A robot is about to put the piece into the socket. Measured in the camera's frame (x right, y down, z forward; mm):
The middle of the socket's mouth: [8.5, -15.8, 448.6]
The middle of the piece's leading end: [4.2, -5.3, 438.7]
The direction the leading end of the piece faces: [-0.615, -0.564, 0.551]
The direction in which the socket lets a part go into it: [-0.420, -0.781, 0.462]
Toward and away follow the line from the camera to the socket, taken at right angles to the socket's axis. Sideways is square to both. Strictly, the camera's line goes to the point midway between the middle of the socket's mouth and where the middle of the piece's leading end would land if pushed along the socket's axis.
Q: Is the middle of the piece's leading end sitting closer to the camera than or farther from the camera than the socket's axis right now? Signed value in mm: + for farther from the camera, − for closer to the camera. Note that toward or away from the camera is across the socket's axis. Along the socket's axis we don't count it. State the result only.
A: -5.7
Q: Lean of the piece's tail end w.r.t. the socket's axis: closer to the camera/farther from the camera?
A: closer
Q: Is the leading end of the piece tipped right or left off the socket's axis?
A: left
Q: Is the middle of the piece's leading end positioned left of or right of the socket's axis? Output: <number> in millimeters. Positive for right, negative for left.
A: -8.6
